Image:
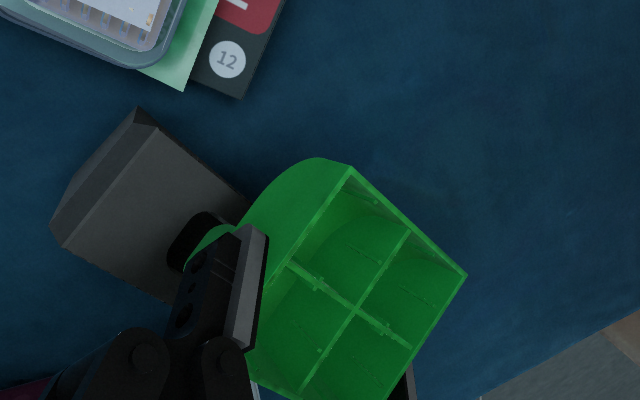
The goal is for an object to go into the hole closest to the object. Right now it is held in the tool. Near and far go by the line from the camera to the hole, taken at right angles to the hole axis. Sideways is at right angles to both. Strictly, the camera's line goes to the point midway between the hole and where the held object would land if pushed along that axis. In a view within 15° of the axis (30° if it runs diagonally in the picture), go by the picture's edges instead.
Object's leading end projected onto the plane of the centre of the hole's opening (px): [233, 267]
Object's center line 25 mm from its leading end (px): [279, 308]
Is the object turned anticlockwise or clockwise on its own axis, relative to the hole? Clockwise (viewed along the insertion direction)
Anticlockwise
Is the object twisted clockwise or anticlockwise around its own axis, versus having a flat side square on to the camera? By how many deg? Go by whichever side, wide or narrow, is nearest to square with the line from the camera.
13° anticlockwise
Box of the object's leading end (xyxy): [173, 215, 324, 341]
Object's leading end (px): [255, 282]
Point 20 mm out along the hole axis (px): [255, 283]
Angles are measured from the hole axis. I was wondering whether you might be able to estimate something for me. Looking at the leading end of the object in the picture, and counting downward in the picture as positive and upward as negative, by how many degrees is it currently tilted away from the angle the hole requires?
-7°
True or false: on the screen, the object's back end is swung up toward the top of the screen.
False
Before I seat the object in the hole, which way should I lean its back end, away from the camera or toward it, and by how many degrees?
Away from the camera, by 7 degrees.
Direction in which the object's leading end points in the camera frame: [-0.46, -0.21, 0.86]
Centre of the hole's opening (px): [233, 268]
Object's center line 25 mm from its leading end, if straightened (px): [289, 305]
